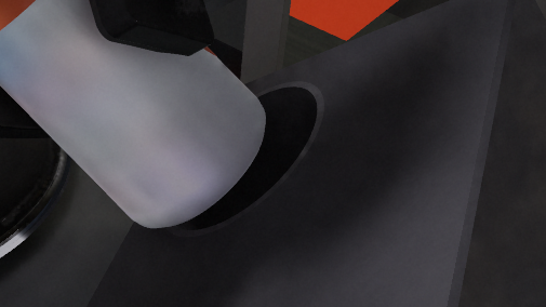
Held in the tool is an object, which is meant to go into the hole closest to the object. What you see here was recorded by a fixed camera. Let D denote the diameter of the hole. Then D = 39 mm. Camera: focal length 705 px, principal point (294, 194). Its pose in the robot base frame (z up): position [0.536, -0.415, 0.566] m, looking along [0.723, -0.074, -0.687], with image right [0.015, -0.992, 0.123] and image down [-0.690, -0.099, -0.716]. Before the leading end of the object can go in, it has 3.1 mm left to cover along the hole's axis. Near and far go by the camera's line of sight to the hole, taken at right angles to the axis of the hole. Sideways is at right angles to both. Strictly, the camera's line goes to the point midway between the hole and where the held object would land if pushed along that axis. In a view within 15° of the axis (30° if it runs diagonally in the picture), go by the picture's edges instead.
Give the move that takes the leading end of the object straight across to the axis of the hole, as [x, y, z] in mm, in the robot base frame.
[3.1, -4.7, 4.1]
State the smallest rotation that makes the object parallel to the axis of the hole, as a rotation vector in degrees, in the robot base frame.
[-1, 1, -1]
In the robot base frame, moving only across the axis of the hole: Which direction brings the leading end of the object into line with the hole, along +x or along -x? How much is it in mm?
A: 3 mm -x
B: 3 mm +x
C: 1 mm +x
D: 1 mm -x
B
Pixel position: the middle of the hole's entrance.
(239, 154)
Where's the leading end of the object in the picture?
(204, 167)
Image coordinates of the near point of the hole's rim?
(272, 186)
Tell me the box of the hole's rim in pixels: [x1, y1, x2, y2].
[167, 86, 317, 230]
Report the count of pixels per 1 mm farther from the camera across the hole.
2.1
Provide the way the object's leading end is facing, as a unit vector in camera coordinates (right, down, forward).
[0.57, 0.63, 0.53]
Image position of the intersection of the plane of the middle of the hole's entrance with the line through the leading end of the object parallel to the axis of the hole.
(214, 177)
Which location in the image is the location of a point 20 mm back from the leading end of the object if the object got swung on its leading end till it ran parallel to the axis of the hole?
(136, 98)
